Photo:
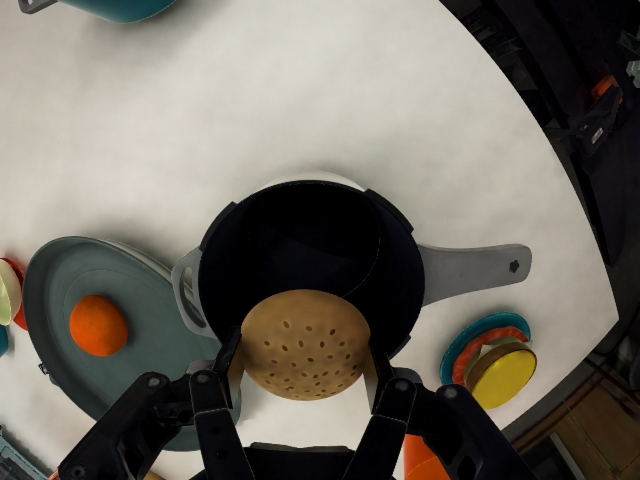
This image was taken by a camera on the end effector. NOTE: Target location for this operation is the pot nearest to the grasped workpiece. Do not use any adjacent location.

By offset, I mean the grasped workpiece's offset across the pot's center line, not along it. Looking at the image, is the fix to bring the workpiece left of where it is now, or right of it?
The fix is to bring it right.
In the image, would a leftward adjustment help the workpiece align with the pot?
No
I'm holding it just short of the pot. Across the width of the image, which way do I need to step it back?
To the right.
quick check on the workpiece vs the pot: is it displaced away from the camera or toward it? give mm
away from the camera, 24.6 mm
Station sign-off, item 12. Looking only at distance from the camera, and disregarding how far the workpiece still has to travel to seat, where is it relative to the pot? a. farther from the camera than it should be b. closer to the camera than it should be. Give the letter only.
a
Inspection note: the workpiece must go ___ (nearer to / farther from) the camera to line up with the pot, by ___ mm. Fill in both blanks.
Nearer to, 24.6 mm
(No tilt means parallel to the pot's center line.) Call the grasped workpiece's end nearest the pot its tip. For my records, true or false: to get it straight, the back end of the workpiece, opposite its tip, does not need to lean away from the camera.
True
